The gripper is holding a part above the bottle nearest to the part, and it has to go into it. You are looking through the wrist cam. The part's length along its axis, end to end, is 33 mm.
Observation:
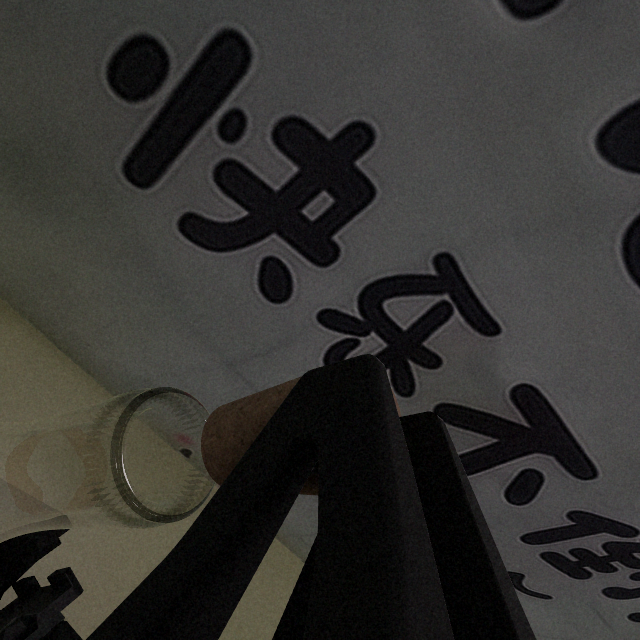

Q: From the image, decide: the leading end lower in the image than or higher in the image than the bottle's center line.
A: Lower
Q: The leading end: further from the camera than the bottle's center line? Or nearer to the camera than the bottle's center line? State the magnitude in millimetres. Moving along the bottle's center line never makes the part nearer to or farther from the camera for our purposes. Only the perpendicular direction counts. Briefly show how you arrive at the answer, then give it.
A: Leading end at (231, 446), bottle at (174, 451)
Gap along the axis ≈ 13.1 mm
Pushed straight in, it lands at (188, 452)
Its miss has a component of 14.3 px further from the camera
Scale that way ≈ 3.87 px/mm
Offset = 14.3 / 3.87 = 3.7 mm
=> Further, 3.7 mm
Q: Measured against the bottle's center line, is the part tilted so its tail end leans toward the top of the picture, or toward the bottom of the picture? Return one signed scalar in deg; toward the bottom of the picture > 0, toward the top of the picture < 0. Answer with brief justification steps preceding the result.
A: Leading end at (231, 446)
10 mm back along its center line: (267, 440)
If it were straight, that would be at (267, 440)
The difference has a component of 0.3 px toward the bottom of the picture
At about 5.4 px/mm, that's 0.3 / 5.4 = 0.1 mm
Its tail end leans asin(0.1 / 10) = 1° that way, so its leading end points toward the top of the picture
=> 1
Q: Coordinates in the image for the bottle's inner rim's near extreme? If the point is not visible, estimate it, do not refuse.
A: (127, 459)
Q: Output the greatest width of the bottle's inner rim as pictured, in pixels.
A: 107 px
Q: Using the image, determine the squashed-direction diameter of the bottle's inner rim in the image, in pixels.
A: 86 px
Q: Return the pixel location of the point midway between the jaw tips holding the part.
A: (376, 394)
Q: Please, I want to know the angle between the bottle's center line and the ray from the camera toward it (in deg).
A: 38°
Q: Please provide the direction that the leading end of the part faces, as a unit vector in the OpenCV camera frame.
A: [-0.78, 0.24, 0.58]
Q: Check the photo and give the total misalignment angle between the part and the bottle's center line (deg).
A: 1°
